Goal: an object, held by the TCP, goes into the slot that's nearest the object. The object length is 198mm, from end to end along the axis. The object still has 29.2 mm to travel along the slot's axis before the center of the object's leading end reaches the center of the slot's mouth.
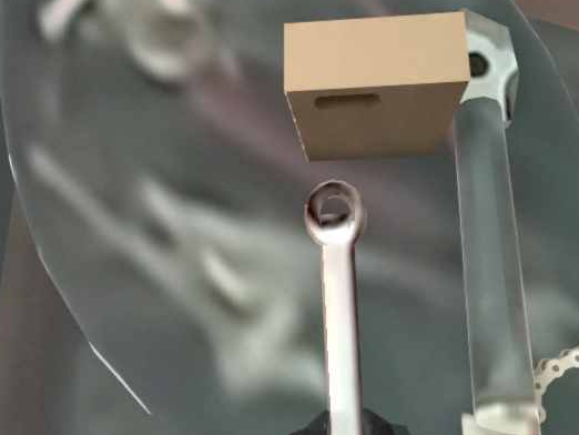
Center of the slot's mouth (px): (347, 101)
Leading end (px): (333, 179)
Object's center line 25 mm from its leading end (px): (336, 239)
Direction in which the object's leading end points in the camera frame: [-0.05, -1.00, 0.01]
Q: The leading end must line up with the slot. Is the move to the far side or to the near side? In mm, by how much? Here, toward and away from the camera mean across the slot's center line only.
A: 9.4 mm to the near side
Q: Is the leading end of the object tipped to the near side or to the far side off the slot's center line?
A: Near side
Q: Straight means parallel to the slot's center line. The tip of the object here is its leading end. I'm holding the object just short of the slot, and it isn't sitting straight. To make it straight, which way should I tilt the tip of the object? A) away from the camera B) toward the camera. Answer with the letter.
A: A
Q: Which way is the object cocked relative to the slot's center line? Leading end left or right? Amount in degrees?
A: 1° left
